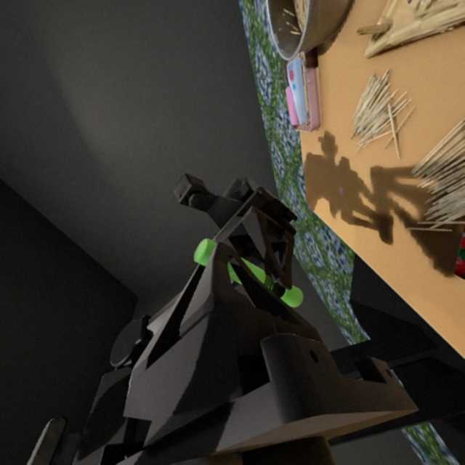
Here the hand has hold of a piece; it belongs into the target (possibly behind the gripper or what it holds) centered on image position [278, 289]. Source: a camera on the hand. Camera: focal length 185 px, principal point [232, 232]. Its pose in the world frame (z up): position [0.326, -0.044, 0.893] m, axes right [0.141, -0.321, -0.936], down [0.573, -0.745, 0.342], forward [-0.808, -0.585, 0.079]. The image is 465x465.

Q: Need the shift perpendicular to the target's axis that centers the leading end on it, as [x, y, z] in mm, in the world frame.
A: [-0.1, 0.2, -0.4]
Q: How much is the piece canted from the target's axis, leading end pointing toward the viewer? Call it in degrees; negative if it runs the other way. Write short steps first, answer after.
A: If it were straight, the piece would be seen about 47° from end-on
It's seen about 49° from end-on
Its tail end leans 49 - 47 = 2° away from the viewer, so its leading end points toward the viewer
Final answer: +2
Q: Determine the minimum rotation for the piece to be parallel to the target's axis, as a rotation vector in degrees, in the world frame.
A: [0, 2, -3]
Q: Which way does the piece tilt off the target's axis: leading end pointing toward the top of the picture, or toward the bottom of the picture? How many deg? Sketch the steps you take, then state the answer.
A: Leading end at [265, 283]
50 mm back along its center line: [220, 259]
If it were straight, that would be at [220, 262]
The difference has a component of 2.3 px toward the top of the picture
At about 1.32 px/mm, that's 2.3 / 1.32 = 1.7 mm
Its tail end leans asin(1.7 / 50) = 2° that way, so its leading end points toward the bottom of the picture
Final answer: Down, 2°
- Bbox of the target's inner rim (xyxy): [272, 281, 285, 298]
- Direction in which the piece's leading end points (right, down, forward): [0.77, 0.49, 0.42]
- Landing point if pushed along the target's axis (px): [278, 289]
